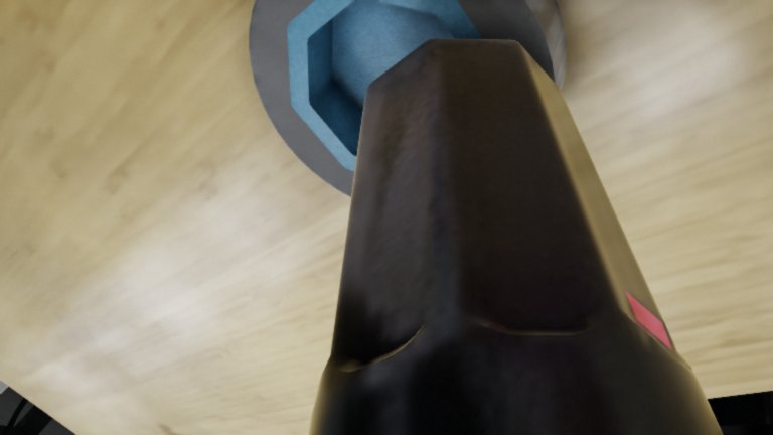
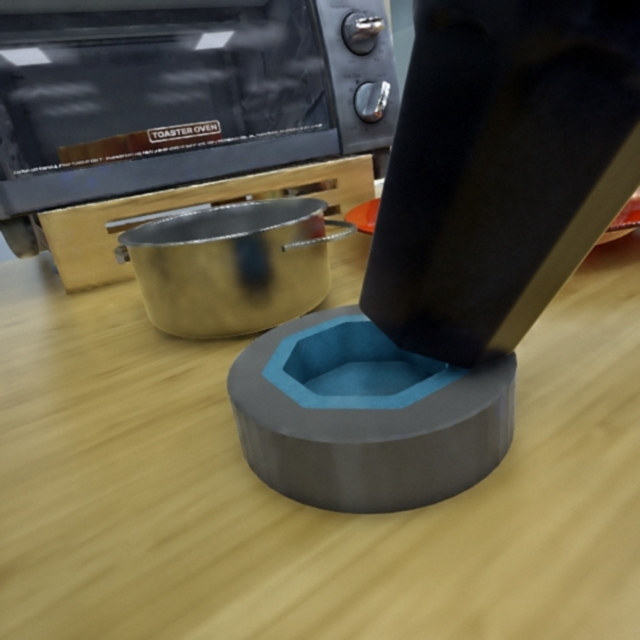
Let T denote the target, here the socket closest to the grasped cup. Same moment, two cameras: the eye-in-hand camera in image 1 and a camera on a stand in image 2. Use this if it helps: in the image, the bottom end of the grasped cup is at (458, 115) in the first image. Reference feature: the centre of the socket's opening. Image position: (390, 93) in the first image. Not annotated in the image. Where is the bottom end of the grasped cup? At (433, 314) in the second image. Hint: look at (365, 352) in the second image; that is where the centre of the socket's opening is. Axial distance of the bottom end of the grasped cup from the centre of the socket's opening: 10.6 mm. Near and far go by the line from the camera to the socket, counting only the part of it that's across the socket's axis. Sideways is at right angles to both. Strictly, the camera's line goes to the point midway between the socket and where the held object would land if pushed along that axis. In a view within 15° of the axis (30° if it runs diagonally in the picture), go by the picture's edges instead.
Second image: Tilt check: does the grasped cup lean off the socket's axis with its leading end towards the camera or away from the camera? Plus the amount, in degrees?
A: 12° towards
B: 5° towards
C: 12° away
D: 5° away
C

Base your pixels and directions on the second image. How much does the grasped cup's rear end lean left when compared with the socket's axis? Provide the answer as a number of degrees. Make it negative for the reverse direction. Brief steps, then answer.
Leading end at (433, 314)
50 mm back along its center line: (499, 166)
If it were straight, that would be at (427, 155)
The difference has a component of 67.3 px right
At about 3.76 px/mm, that's 67.3 / 3.76 = 17.9 mm
Its rear end leans asin(17.9 / 50) = 21° that way, so its leading end points left
So: -21

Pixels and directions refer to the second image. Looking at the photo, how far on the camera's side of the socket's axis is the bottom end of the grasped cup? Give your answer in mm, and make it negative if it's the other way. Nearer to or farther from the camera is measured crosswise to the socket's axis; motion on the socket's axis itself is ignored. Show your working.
The second image: leading end at (433, 314), socket at (365, 352)
The first image: leading end at (458, 115), socket at (390, 93)
Let g be the gap along the axis, d the offset away from the second image's camera, and s the offset to the right in the second image
s ≈ 23.4 mm
In the second image it looks 10.2 mm out along the axis: 0.89 g + 0.45 d - 0.04 s = 10.2
In the first image it looks -6.3 mm out along the axis: 0.58 g - 0.7 d - 0.42 s = -6.3
Solving: g = 10.6 mm, d = 3.8 mm
So: -3.8

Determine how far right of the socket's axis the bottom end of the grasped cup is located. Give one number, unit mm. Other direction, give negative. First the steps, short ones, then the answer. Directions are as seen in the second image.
Leading end at (433, 314), socket at (365, 352)
Gap along the axis ≈ 10.6 mm
Pushed straight in, it lands at (434, 343)
Its miss has a component of 69.8 px right
Scale that way ≈ 2.98 px/mm
Offset = 69.8 / 2.98 = 23.4 mm
So: 23.4

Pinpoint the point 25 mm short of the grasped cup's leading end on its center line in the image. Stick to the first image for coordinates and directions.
(468, 186)

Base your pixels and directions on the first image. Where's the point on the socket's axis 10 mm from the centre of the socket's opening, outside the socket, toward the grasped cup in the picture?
(378, 110)

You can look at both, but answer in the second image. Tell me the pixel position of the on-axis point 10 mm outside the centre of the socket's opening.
(362, 325)

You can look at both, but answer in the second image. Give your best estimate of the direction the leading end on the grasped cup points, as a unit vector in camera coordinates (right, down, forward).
[-0.21, 0.78, 0.59]

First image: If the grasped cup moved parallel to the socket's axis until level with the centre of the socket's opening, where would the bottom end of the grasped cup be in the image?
(467, 96)

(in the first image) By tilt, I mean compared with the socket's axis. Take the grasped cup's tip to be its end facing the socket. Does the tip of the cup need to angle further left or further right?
Further right

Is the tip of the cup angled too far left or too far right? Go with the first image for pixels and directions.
Too far left
